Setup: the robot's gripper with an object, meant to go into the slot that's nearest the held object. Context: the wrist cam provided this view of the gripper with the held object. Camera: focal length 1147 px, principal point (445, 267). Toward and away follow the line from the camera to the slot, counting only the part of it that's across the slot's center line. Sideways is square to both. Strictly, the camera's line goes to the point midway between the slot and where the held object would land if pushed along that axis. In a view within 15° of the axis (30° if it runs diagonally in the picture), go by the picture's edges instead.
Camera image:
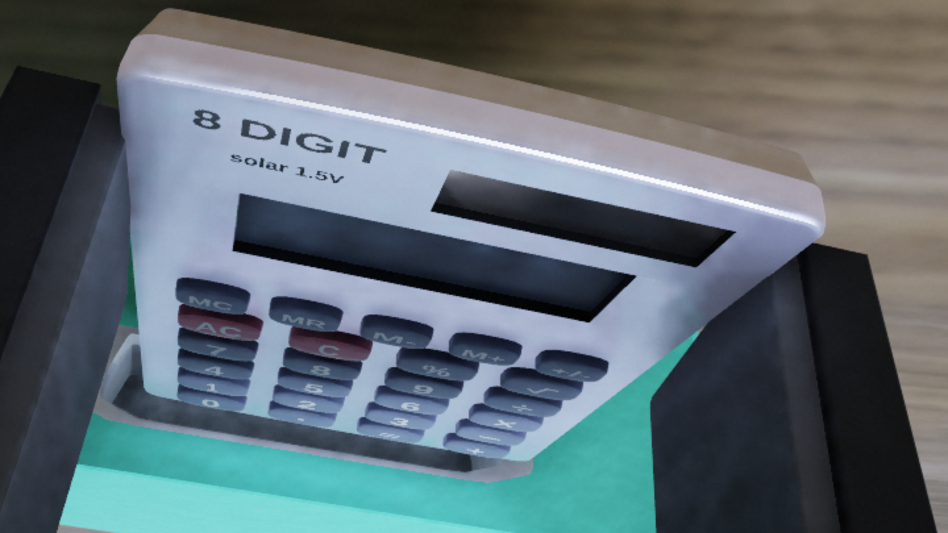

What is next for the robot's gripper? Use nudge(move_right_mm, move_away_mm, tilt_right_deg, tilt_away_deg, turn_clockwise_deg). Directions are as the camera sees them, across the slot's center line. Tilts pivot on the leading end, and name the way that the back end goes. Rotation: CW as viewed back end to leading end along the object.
nudge(-4.3, 0.2, 0, 3, -1)
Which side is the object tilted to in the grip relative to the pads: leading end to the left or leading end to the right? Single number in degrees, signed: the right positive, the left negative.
0
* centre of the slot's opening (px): (311, 405)
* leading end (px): (342, 411)
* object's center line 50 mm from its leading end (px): (407, 287)
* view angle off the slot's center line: 19 degrees
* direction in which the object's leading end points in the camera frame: [-0.22, 0.37, 0.90]
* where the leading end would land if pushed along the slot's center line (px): (337, 420)
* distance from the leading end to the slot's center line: 4 mm
